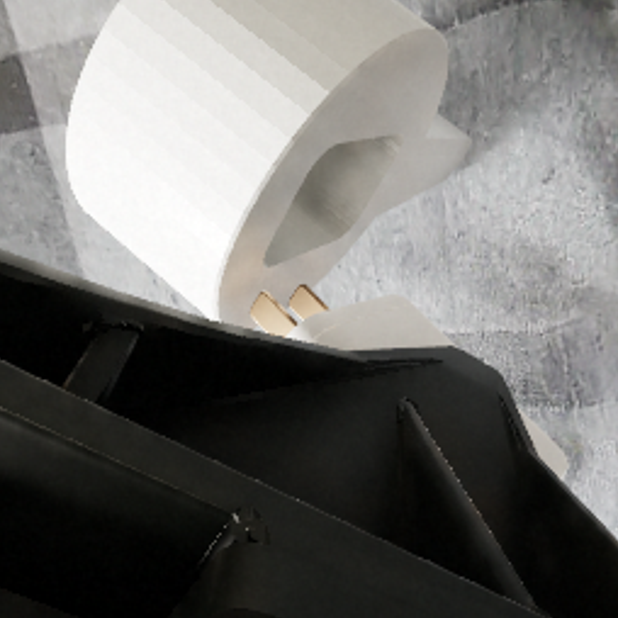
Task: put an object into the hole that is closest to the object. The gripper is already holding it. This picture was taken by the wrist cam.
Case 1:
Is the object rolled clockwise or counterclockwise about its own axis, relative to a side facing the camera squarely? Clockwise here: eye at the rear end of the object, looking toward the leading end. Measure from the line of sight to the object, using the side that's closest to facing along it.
counterclockwise

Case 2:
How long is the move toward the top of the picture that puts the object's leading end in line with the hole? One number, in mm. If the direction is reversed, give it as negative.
23

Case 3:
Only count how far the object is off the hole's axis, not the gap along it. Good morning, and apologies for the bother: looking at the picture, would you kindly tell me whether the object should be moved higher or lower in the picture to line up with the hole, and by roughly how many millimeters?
Higher, by 23 mm

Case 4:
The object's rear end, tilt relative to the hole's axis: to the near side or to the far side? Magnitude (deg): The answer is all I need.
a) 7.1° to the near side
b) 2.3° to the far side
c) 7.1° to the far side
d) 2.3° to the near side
a

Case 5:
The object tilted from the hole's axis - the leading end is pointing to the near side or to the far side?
far side

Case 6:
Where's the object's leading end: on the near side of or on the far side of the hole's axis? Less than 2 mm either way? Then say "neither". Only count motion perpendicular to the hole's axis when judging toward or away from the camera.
near side

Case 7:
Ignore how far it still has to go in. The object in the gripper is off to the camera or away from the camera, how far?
To the camera, 7 mm.

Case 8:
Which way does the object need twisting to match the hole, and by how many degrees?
Counterclockwise, 2.1°

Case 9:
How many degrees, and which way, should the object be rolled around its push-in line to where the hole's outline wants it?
2.1° counterclockwise.

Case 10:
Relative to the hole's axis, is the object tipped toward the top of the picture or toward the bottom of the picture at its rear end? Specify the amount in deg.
down, 5.4°

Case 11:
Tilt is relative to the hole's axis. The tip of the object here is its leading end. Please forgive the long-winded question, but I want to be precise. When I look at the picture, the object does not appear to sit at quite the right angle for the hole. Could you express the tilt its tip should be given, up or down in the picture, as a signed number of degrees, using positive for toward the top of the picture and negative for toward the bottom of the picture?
-5.4°

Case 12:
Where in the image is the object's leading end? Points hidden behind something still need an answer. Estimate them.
(276, 296)

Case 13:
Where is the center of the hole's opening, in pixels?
(337, 198)

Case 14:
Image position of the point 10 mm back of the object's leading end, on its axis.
(308, 330)

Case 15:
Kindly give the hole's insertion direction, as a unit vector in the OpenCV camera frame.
[-0.75, -0.64, 0.14]

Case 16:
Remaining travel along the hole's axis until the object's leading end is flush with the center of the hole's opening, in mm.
5 mm

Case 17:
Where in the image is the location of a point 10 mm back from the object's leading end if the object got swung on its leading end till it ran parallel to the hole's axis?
(313, 327)

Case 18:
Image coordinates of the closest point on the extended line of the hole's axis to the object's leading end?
(355, 212)

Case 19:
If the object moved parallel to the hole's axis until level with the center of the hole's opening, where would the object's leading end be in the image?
(258, 281)
